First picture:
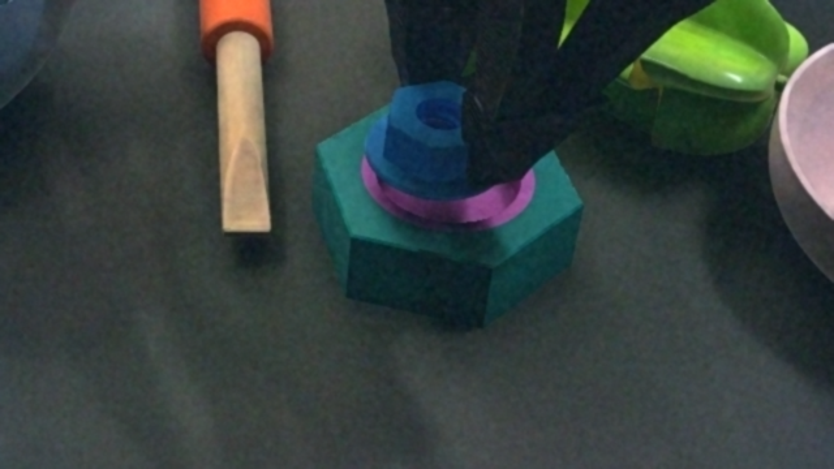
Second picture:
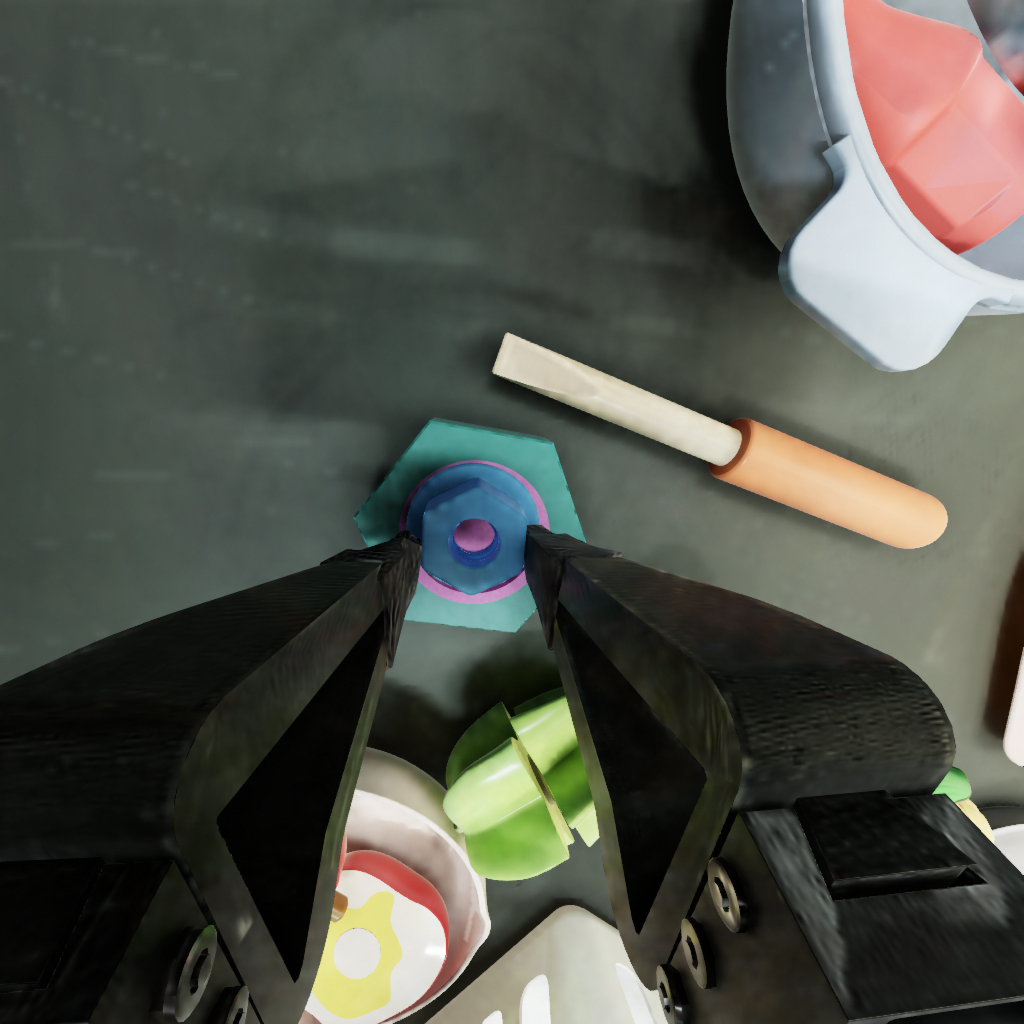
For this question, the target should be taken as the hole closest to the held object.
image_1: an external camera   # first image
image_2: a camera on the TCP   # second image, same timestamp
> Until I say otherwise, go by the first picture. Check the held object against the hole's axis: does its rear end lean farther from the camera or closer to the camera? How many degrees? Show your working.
Leading end at [435, 156]
10 mm back along its center line: [440, 123]
If it were straight, that would be at [439, 123]
The difference has a component of 0.3 px farther from the camera
At about 2.6 px/mm, that's 0.3 / 2.6 = 0.1 mm
Its rear end leans asin(0.1 / 10) = 1° that way, so its leading end points closer to the camera
=> 1 degree farther
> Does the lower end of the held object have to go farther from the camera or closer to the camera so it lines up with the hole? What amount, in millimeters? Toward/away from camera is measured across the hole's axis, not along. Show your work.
The first picture: leading end at [435, 156], hole at [448, 173]
The second picture: leading end at [473, 527], hole at [475, 535]
Let g be the gap along the axis, d the offset away from the first picture's camera, and s the offset to the right in the first picture
s ≈ -3.7 mm
In the first picture it looks 3.7 mm out along the axis: 0.77 g + 0.64 d = 3.7
In the second picture it looks -0.3 mm across the axis (right is positive): 0.84 d - 0.55 s = -0.3
Solving: g = 7.1 mm, d = -2.8 mm
=> 2.8 mm farther
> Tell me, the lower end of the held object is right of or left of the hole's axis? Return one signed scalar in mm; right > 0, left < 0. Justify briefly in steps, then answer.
Leading end at [435, 156], hole at [448, 173]
Gap along the axis ≈ 7.1 mm
Pushed straight in, it lands at [432, 178]
Its miss has a component of 15.0 px left
Scale that way ≈ 4.09 px/mm
Offset = 15.0 / 4.09 = 3.7 mm
=> -3.7
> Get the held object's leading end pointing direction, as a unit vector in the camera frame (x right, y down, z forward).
[-0.11, 0.74, 0.66]
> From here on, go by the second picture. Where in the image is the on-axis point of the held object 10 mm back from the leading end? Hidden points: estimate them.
[474, 539]
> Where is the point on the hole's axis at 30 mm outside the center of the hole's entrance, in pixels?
[476, 577]
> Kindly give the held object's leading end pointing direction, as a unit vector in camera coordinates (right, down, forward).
[-0.09, -0.27, 0.96]
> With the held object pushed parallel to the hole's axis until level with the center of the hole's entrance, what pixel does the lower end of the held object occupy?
[473, 519]
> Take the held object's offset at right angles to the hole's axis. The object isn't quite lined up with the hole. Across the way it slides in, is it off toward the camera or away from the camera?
toward
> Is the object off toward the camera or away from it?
toward
